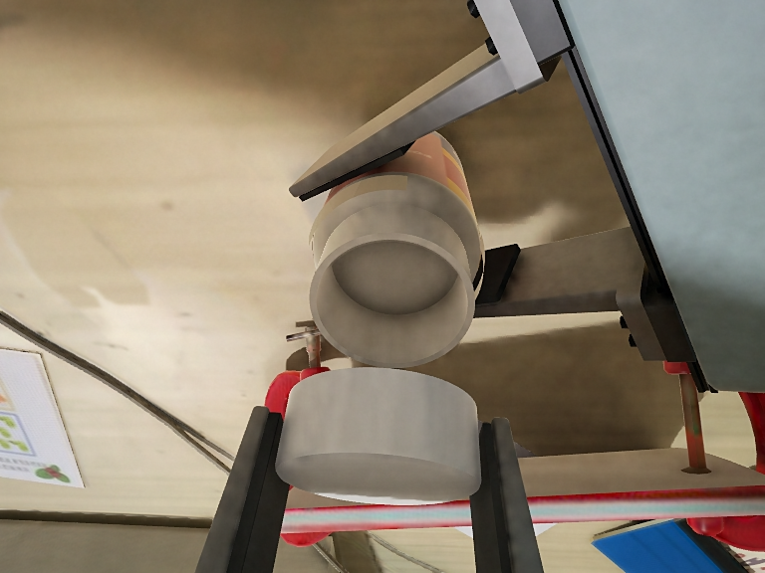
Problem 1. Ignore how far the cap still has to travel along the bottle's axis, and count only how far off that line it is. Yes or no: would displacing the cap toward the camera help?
Yes
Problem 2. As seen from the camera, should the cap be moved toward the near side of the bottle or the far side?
near
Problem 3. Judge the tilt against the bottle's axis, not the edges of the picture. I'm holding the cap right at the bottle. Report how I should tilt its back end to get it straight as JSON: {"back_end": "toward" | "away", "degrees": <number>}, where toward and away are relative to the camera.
{"back_end": "toward", "degrees": 20}
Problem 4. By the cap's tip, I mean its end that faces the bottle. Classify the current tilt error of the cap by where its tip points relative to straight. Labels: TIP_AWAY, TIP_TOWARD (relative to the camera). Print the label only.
TIP_TOWARD
